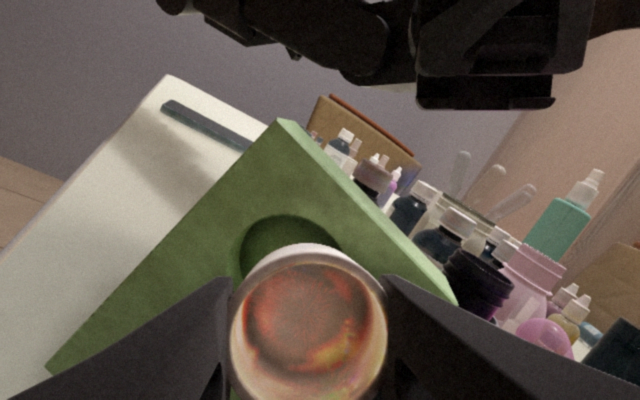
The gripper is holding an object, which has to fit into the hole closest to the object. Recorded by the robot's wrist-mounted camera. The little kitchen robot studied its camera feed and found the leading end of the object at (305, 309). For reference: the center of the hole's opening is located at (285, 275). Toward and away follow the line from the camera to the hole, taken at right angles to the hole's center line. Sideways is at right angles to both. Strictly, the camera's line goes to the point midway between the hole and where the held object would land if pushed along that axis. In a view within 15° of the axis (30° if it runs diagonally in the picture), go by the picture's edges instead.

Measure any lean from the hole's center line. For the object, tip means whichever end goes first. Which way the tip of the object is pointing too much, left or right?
It points too much to the left.

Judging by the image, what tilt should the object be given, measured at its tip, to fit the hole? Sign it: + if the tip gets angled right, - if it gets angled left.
9°

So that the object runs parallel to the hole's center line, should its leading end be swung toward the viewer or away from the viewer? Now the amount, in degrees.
12 deg toward

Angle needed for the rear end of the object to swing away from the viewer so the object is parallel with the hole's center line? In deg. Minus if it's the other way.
12

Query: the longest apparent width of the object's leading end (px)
138

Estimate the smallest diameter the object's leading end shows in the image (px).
133

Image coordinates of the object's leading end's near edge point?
(337, 249)

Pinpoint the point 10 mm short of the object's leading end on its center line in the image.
(308, 328)

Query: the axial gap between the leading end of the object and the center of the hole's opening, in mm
17.3

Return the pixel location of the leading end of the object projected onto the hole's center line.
(266, 303)

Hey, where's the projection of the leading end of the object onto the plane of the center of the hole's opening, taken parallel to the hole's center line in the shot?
(318, 280)

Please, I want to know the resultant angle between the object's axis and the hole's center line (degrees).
14
